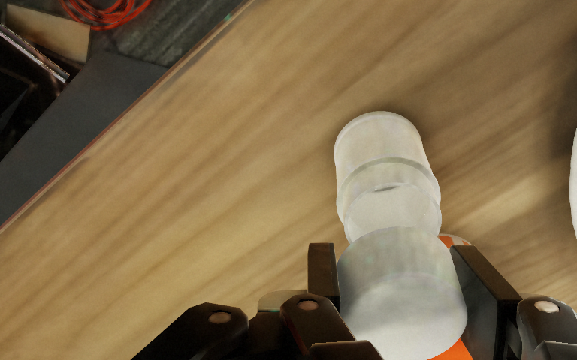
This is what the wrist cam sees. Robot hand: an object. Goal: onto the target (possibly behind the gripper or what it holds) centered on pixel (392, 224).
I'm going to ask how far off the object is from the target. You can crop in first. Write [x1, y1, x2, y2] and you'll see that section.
[300, 120, 540, 360]
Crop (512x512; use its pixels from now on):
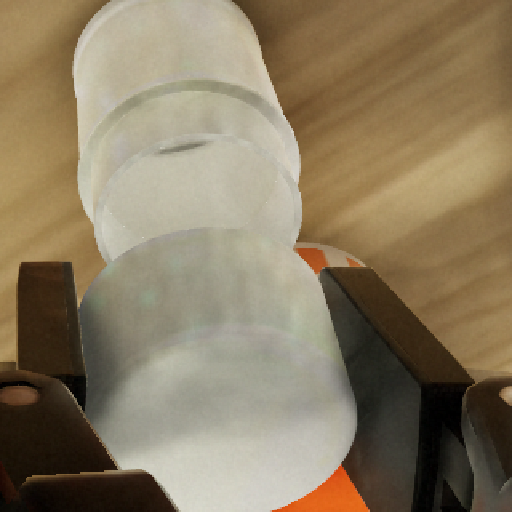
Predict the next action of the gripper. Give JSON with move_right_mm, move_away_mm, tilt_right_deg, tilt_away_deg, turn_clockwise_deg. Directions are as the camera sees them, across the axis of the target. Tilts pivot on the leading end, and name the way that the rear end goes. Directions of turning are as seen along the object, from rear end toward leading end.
{"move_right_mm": 2.6, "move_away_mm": -2.3, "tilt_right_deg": 0, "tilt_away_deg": -4, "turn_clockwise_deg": 0}
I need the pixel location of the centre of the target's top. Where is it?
x=198, y=223
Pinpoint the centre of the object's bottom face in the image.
x=199, y=322
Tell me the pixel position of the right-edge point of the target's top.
x=303, y=202
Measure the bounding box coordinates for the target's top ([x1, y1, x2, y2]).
[94, 134, 302, 304]
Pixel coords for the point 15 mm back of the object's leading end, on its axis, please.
x=216, y=409
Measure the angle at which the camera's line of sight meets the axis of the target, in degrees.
37
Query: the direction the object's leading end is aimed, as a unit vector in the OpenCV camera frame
[0.00, -0.58, 0.81]
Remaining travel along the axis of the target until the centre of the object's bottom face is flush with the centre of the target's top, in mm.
18.1 mm
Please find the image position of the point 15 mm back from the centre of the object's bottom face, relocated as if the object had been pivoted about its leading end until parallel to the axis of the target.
x=215, y=403
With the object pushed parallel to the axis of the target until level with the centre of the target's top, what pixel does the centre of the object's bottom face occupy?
x=183, y=239
